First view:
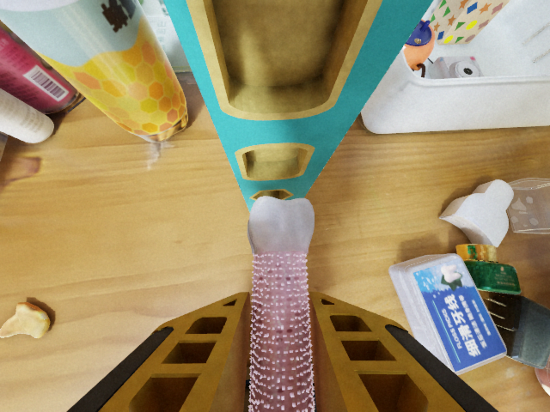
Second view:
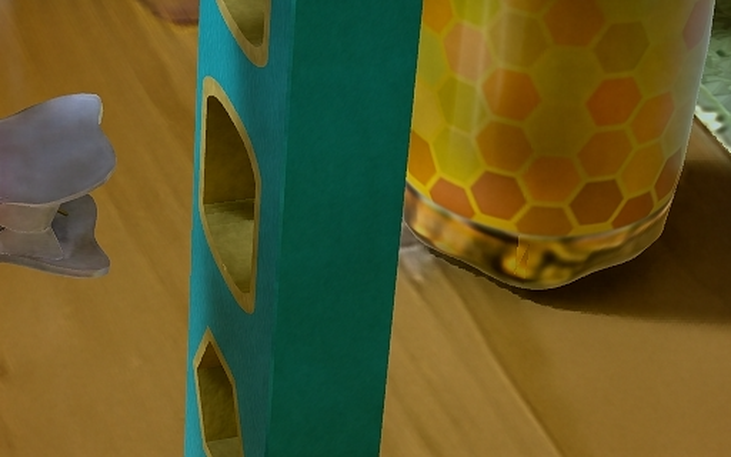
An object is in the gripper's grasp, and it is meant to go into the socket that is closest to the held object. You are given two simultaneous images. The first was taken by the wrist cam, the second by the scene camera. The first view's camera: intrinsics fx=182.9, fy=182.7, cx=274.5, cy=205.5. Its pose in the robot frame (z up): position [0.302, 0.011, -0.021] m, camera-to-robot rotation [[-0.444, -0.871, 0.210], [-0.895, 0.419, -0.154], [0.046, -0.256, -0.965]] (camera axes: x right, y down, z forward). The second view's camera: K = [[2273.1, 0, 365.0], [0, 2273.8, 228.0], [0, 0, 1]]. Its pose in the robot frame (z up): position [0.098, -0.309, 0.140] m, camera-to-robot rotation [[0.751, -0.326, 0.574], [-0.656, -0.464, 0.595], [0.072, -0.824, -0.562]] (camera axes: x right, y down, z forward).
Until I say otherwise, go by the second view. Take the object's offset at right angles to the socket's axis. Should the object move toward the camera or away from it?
away
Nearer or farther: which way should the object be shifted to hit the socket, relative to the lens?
Farther
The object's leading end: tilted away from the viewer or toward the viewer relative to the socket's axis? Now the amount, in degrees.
toward, 3°
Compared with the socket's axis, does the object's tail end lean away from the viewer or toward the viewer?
away
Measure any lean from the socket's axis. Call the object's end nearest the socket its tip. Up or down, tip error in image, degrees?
Down 3°
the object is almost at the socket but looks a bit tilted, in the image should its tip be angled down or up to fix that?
its tip should be angled up.
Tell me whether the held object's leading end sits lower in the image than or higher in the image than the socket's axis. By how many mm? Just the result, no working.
higher, 5.3 mm
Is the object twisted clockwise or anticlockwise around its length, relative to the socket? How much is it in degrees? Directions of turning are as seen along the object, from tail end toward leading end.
clockwise, 8°
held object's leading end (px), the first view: (277, 205)
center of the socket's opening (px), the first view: (274, 165)
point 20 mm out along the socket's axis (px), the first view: (277, 199)
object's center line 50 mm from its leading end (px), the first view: (279, 318)
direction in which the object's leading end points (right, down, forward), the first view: [-0.01, -0.96, 0.27]
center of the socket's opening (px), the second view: (228, 194)
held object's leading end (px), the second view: (106, 184)
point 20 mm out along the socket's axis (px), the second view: (132, 207)
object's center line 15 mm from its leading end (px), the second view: (30, 189)
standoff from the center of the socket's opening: 25.2 mm
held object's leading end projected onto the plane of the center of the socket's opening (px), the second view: (228, 167)
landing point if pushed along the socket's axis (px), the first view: (273, 160)
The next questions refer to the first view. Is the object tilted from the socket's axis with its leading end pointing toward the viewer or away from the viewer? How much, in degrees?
away, 1°
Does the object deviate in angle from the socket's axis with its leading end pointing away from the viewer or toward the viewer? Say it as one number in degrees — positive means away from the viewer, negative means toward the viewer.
1
